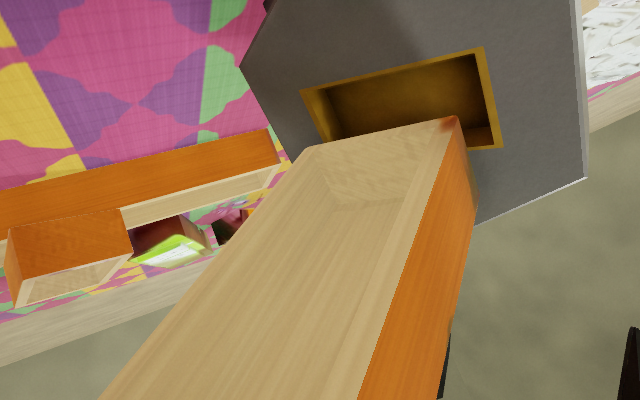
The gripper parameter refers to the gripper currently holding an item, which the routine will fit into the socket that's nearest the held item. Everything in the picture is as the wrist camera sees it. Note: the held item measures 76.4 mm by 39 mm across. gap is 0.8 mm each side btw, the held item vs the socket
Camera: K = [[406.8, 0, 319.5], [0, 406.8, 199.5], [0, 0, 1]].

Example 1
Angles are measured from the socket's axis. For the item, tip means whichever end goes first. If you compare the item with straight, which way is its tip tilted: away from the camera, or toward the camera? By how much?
Away from the camera, 5 degrees
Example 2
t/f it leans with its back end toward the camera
true
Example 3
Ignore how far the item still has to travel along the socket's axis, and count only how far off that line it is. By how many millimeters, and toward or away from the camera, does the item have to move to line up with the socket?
22 mm toward the camera.
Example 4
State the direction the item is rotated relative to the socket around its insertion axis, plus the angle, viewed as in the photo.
counterclockwise, 2°
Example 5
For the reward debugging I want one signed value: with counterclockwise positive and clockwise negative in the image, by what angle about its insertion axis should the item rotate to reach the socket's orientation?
-2°
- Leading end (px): (387, 167)
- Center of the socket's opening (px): (393, 116)
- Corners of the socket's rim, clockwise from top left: (305, 92), (474, 52), (494, 144), (337, 160)
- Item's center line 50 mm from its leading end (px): (351, 237)
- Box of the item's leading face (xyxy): [306, 113, 480, 207]
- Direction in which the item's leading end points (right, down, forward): [0.40, -0.60, 0.69]
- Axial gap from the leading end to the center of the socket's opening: 7 mm
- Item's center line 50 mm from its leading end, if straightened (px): (347, 244)
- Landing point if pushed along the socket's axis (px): (392, 158)
